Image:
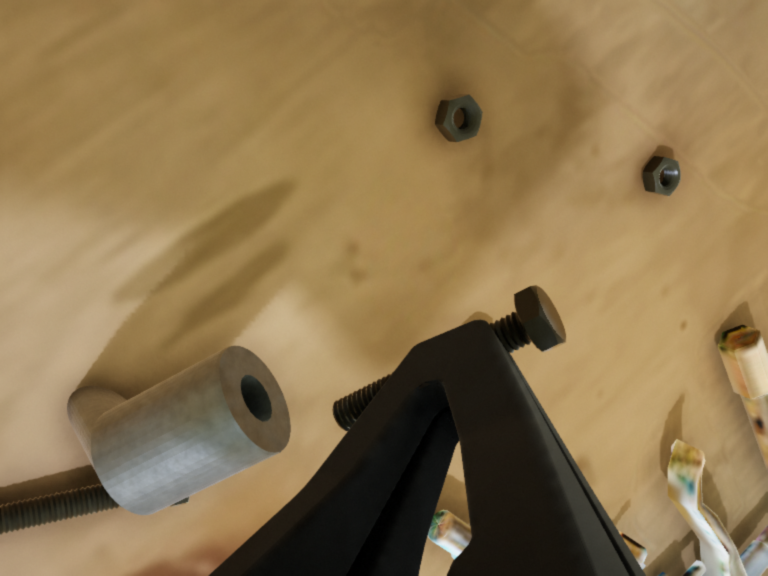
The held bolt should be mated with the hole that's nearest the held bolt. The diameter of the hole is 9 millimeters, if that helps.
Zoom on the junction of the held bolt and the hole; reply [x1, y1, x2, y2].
[200, 320, 440, 560]
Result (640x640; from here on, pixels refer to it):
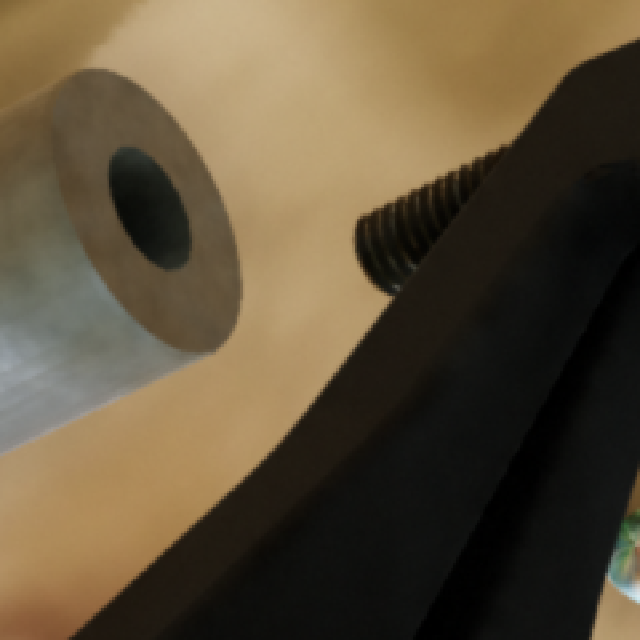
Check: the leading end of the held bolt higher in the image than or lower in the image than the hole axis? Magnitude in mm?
Lower, 9.5 mm
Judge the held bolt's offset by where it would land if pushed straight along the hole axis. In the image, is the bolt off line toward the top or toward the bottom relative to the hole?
Toward the bottom
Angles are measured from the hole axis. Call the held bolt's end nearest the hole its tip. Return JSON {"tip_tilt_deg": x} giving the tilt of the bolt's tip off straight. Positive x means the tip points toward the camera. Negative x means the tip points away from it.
{"tip_tilt_deg": -3.8}
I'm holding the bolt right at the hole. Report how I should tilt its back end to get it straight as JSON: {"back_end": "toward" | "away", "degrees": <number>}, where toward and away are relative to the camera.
{"back_end": "away", "degrees": 3.8}
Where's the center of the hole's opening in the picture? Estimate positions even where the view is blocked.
(150, 208)
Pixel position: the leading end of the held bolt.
(376, 258)
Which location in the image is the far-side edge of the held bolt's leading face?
(394, 248)
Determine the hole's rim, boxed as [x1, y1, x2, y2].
[108, 146, 192, 270]
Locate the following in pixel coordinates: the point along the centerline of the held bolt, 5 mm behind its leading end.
(439, 227)
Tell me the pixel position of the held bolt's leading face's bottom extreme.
(396, 299)
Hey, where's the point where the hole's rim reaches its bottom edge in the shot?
(180, 270)
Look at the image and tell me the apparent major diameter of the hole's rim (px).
137 px
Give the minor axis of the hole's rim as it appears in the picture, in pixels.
65 px
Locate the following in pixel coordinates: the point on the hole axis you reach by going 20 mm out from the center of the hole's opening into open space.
(400, 81)
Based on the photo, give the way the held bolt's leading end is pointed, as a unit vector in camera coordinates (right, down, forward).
[-0.82, 0.45, 0.35]
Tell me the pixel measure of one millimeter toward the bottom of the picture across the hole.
15.0
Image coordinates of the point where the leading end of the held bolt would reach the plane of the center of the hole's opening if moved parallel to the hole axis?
(213, 337)
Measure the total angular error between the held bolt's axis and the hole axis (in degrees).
3.9 degrees
